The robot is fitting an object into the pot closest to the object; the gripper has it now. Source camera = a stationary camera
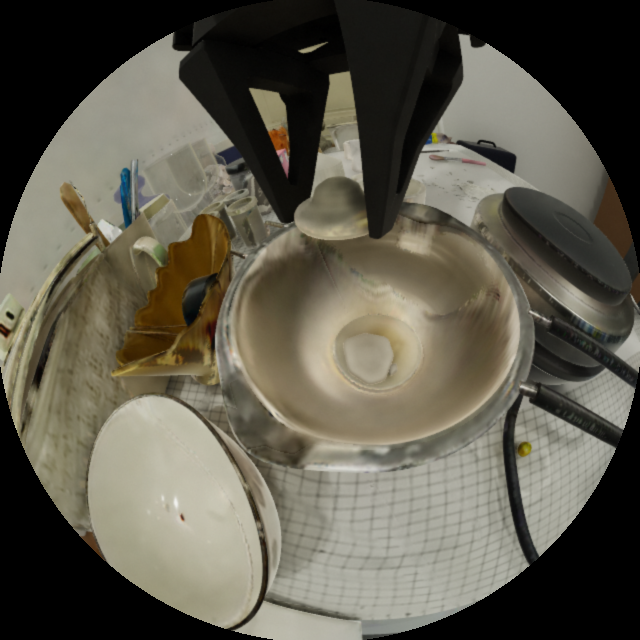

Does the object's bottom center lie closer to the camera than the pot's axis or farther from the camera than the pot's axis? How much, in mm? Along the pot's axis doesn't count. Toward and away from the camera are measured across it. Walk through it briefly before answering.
Bottom at [341, 218], pot at [374, 278]
Gap along the axis ≈ 15.7 mm
Pushed straight in, it lands at [346, 250]
Its miss has a component of 30.4 px farther from the camera
Scale that way ≈ 1.58 px/mm
Offset = 30.4 / 1.58 = 19.2 mm
So: farther, 19.2 mm
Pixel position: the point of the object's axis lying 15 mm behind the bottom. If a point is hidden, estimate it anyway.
[336, 183]
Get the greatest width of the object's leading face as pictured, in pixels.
88 px
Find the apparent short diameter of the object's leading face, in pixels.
40 px
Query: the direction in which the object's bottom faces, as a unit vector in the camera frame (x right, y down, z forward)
[0.17, 0.60, 0.79]
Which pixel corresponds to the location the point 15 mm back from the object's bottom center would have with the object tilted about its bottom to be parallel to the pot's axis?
[335, 183]
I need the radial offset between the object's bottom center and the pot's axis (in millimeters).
21.7 mm
